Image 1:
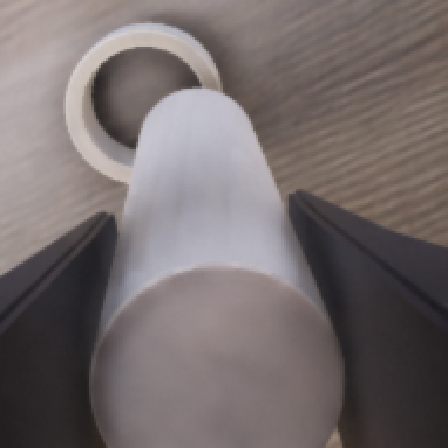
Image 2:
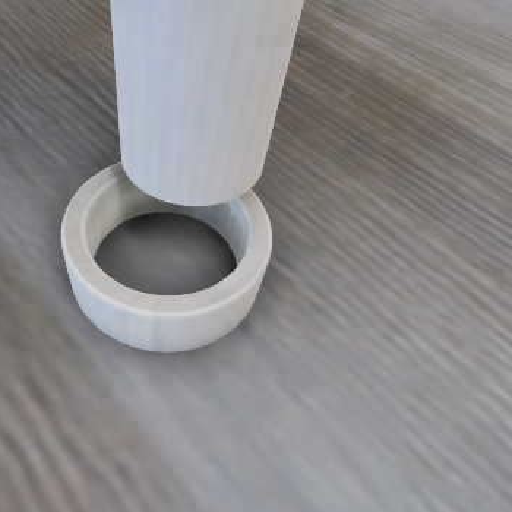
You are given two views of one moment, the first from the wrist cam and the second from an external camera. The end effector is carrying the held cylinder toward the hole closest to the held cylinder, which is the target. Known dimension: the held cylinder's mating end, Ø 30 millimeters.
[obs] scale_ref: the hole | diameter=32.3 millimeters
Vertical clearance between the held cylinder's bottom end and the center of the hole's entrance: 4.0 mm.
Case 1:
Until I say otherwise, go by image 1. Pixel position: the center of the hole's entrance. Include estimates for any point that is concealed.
[143, 108]

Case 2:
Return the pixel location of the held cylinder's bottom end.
[197, 145]

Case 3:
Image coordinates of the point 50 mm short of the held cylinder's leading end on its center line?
[203, 231]

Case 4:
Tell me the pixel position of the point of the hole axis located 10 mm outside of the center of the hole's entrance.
[140, 118]

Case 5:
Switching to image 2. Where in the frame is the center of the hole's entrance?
[166, 223]

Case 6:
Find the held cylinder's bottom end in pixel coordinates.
[192, 155]

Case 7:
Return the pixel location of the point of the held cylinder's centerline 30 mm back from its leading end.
[205, 7]

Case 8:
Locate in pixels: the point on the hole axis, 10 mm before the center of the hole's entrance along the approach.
[168, 187]

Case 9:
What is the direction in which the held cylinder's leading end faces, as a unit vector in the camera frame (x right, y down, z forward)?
[-0.02, 0.60, 0.80]

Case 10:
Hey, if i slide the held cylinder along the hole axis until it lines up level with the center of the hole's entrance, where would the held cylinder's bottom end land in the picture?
[190, 169]

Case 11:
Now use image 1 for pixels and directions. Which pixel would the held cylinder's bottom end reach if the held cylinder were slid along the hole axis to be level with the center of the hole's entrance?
[197, 140]

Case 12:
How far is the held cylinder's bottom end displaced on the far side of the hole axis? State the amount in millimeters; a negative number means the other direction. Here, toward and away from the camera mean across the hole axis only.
6.3

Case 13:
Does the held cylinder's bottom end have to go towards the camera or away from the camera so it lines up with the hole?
towards

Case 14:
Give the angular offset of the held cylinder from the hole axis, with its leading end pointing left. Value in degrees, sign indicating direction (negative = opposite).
2

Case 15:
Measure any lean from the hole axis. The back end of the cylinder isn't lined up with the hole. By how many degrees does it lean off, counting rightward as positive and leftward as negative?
+2°

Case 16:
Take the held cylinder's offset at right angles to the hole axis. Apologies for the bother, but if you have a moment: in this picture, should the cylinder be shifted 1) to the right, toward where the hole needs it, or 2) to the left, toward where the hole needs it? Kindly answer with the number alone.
2

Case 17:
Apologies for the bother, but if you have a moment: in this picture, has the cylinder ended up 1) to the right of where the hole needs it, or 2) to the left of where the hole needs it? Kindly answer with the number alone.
1
